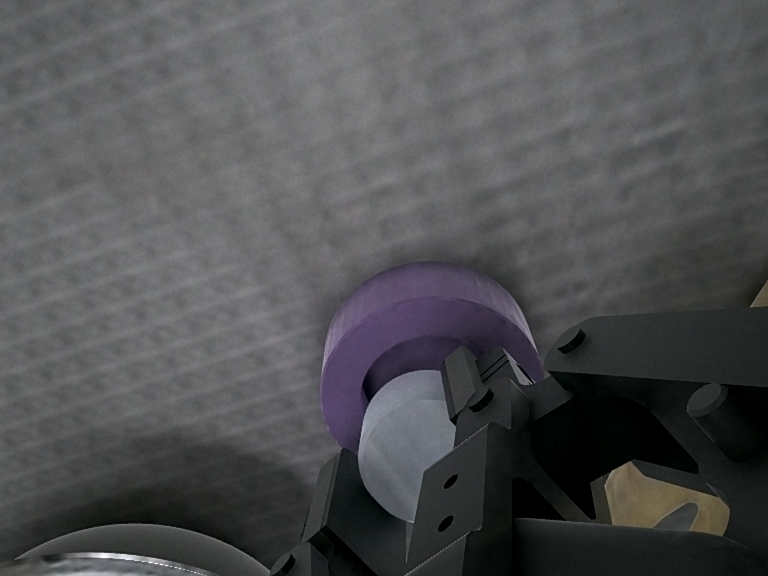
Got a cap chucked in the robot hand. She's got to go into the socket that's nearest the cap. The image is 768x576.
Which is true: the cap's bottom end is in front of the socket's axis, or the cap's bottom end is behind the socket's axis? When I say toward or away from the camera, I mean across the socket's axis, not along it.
Behind
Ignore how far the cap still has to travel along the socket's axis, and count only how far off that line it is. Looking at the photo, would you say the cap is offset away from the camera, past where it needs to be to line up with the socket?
Yes
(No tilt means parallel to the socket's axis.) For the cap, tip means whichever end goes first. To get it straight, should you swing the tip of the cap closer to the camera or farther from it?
closer
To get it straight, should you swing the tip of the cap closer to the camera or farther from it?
closer
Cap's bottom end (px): (427, 432)
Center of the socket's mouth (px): (432, 398)
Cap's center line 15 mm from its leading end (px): (429, 459)
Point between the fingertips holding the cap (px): (422, 446)
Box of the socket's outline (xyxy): [360, 335, 505, 456]
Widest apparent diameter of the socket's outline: 145 px
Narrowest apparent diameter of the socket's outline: 120 px
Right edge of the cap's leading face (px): (493, 426)
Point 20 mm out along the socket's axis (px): (438, 450)
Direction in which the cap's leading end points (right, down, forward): [0.04, -0.20, 0.98]
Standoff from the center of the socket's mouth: 5 mm
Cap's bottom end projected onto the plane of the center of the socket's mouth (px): (426, 419)
